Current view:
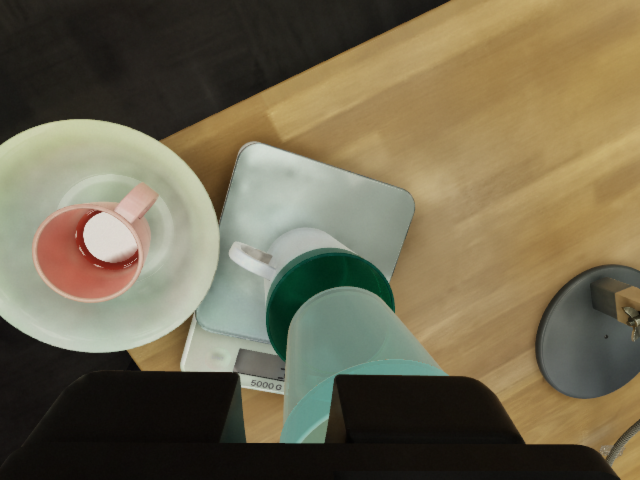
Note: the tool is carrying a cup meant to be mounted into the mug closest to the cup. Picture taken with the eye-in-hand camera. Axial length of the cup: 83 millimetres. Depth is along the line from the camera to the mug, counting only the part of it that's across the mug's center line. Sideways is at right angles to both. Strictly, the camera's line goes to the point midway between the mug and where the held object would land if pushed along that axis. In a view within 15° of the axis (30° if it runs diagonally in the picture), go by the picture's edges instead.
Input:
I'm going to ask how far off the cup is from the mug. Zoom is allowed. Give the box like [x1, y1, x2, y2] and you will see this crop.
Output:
[200, 240, 440, 480]
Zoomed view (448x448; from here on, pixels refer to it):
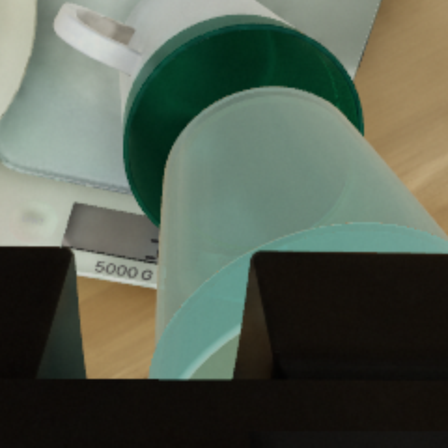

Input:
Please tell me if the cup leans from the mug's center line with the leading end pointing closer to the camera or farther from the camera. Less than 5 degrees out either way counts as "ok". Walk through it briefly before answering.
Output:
If it were straight, the cup would be seen about 29° from end-on
It's seen about 37° from end-on
Its tail end leans 37 - 29 = 8° farther from the camera, so its leading end points closer to the camera
=> Closer

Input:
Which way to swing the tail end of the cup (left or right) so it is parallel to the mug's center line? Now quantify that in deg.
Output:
6 degrees right
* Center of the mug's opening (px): [247, 143]
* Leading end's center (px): [262, 171]
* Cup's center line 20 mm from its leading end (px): [278, 217]
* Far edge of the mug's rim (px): [298, 233]
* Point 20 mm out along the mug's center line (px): [263, 172]
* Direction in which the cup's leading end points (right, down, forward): [-0.16, -0.38, 0.91]
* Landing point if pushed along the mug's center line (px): [247, 144]
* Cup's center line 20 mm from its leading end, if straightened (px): [281, 204]
